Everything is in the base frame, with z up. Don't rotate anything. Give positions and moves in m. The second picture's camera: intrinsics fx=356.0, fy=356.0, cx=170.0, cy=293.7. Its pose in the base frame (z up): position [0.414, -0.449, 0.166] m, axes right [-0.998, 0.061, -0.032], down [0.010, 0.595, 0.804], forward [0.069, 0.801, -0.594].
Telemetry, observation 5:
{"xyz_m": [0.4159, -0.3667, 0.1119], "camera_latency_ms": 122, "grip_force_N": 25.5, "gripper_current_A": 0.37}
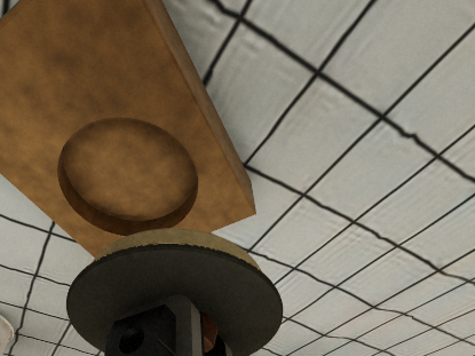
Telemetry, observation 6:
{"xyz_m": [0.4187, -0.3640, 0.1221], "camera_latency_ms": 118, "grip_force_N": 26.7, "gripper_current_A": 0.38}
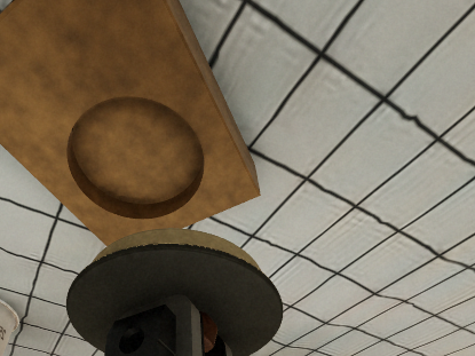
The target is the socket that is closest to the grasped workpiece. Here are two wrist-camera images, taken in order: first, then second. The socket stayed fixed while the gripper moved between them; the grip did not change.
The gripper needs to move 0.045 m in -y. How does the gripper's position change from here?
[0.0000, -0.0450, 0.0000]

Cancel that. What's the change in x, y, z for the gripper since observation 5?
[0.0028, 0.0027, 0.0102]

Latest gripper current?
0.38 A
